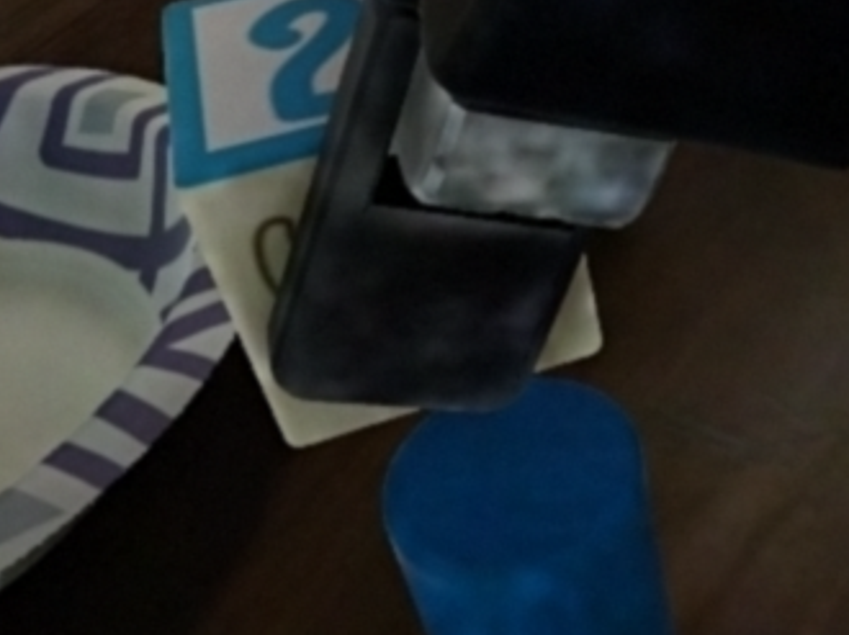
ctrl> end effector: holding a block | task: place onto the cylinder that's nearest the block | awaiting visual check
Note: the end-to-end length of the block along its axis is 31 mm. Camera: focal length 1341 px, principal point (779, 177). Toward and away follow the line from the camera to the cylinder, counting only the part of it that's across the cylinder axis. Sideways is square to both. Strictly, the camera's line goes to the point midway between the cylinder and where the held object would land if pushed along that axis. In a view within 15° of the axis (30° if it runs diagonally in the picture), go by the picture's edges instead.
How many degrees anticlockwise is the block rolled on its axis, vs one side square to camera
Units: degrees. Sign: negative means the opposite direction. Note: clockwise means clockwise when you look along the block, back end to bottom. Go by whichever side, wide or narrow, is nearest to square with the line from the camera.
-1.4

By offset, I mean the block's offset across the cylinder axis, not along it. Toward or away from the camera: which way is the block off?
Away from the camera

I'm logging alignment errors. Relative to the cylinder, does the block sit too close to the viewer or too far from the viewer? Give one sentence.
It sits too far from the viewer.

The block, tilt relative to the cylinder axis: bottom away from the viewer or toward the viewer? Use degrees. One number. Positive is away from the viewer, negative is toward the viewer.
0.3
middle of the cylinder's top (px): (511, 468)
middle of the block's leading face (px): (424, 301)
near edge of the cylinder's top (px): (543, 570)
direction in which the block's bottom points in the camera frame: [0.07, 0.78, 0.63]

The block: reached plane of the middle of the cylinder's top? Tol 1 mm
no
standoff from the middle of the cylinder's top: 25.6 mm
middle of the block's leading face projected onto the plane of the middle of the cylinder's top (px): (475, 467)
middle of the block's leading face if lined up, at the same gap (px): (465, 302)
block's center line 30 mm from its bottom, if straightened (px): (347, 49)
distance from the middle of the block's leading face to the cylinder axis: 4.2 mm
